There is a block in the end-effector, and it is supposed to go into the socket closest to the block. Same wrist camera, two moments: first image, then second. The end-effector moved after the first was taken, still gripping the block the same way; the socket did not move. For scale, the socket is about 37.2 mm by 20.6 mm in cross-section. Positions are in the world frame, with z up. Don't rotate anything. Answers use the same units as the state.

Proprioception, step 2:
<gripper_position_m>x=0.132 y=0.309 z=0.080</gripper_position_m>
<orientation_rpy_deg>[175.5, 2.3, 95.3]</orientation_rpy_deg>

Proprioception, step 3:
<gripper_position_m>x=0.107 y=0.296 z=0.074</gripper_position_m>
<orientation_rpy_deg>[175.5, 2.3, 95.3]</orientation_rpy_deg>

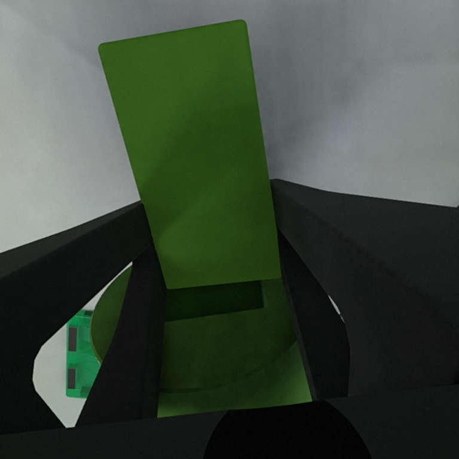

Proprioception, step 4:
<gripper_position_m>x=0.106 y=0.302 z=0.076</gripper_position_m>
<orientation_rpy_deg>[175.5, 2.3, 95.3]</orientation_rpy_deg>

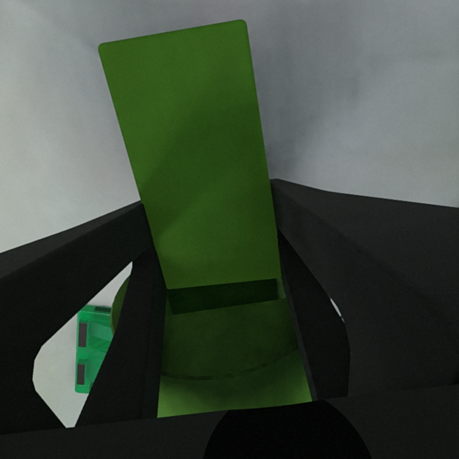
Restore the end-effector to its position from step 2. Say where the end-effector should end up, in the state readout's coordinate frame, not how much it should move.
x=0.132 y=0.309 z=0.080
